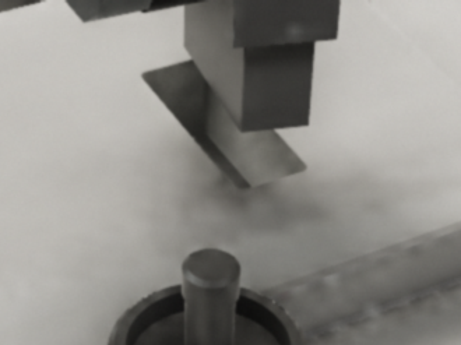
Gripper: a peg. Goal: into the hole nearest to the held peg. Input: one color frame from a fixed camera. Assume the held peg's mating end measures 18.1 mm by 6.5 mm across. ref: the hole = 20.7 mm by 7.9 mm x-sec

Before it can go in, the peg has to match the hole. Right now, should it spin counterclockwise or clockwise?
counterclockwise

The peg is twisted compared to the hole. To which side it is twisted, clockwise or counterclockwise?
Clockwise

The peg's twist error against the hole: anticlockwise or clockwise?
The twist error is clockwise.

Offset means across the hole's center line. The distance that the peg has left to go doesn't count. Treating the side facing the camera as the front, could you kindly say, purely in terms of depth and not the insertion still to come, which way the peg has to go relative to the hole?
Toward the back

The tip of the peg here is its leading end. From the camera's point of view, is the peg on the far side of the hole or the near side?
The near side

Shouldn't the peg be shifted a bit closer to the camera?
No

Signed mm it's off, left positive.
-2 mm

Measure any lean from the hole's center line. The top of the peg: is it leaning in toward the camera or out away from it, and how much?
Out away from the camera, 9 degrees
